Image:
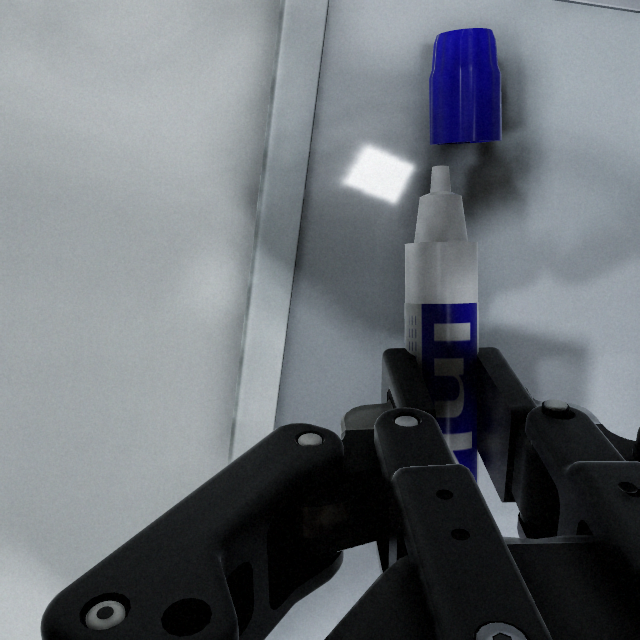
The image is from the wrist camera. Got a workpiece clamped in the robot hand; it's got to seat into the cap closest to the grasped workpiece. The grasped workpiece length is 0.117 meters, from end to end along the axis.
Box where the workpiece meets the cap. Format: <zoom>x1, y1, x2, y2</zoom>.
<zoom>330, 100, 540, 310</zoom>
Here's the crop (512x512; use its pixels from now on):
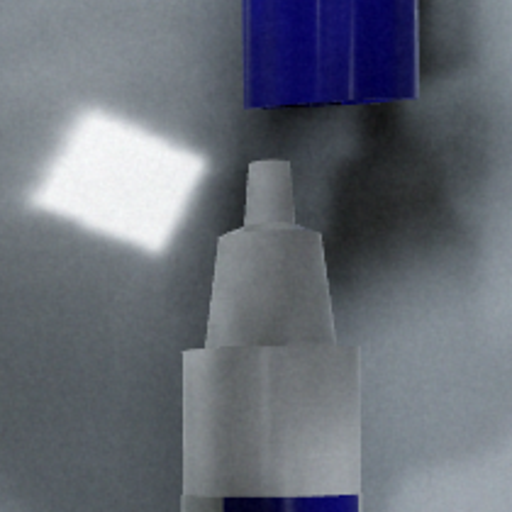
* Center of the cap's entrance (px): (330, 103)
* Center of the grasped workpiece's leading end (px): (269, 163)
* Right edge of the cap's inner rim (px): (402, 99)
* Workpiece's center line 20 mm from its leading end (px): (269, 365)
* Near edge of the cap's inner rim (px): (331, 101)
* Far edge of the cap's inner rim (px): (329, 105)
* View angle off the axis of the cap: 88°
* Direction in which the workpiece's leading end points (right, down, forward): [-0.01, -1.00, -0.06]
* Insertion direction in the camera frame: [-0.05, -0.97, -0.22]
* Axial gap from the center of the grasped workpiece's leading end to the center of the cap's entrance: 6 mm
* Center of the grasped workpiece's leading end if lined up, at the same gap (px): (330, 159)
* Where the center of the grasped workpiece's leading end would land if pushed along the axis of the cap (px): (268, 102)
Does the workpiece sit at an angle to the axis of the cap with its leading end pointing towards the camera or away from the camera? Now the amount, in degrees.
9° away
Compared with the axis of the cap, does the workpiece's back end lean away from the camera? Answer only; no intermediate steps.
No
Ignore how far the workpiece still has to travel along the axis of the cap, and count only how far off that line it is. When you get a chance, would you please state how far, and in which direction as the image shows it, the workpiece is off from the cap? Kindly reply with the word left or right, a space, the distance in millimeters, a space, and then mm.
left 6 mm
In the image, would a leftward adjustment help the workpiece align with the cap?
No
